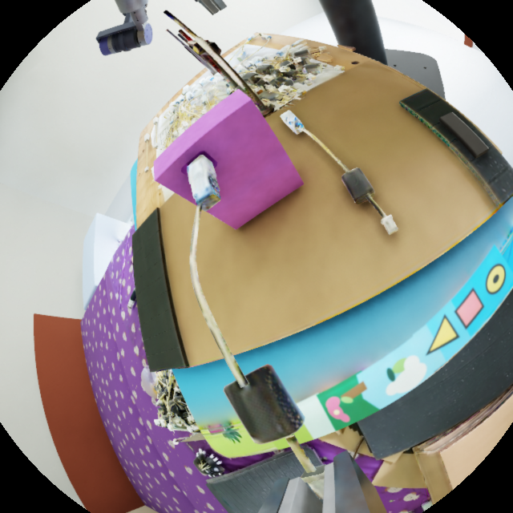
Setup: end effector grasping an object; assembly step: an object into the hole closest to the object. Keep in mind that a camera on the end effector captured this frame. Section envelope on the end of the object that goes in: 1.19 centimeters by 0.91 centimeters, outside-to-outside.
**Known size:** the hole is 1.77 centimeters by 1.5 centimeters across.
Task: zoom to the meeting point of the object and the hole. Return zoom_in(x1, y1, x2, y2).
zoom_in(120, 110, 250, 240)
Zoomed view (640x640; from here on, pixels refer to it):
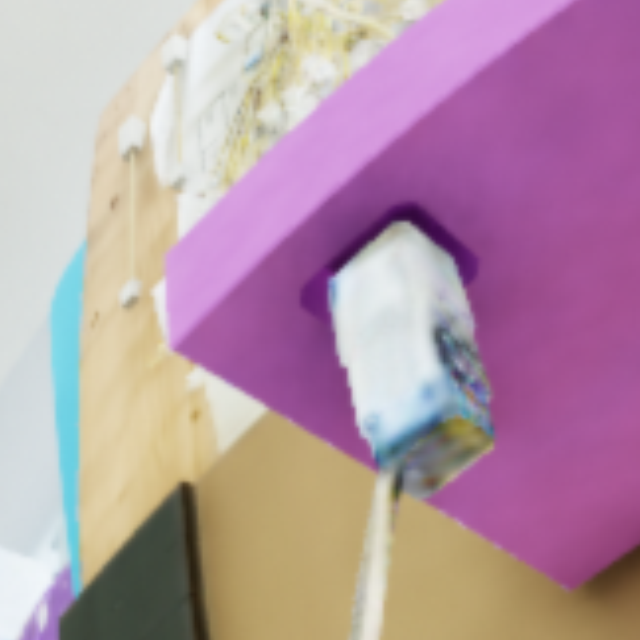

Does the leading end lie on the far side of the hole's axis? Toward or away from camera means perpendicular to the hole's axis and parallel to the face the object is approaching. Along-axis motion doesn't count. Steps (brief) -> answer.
Leading end at (388,270), hole at (390,281)
Gap along the axis ≈ 5.8 mm
Pushed straight in, it lands at (379,242)
Its miss has a component of 40.4 px to the near side
Scale that way ≈ 7.06 px/mm
Offset = 40.4 / 7.06 = 5.7 mm
So: No

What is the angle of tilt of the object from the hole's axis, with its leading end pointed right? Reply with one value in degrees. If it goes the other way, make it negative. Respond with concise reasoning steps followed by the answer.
Leading end at (388,270)
30 mm back along its center line: (445,457)
If it were straight, that would be at (452,460)
The difference has a component of 5.6 px left
At about 11.58 px/mm, that's 5.6 / 11.58 = 0.5 mm
Its rear end leans asin(0.5 / 30) = 1° that way, so its leading end points right
So: 1

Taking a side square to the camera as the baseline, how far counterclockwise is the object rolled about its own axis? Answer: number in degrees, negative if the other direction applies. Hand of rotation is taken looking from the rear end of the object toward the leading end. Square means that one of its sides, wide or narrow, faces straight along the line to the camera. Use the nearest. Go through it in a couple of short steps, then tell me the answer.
Across its leading end, its midline runs from (350,305) to (428,235)
Square to the camera, that would run from (336,287) to (441,254)
So it's rolled about 30° counterclockwise
So: 30

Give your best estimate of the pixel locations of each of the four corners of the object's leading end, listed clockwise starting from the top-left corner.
(321,284), (400,211), (456,258), (378,325)

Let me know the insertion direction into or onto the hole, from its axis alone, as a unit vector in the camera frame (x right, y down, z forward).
[-0.36, -0.83, 0.43]

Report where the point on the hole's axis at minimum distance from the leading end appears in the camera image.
(399,310)
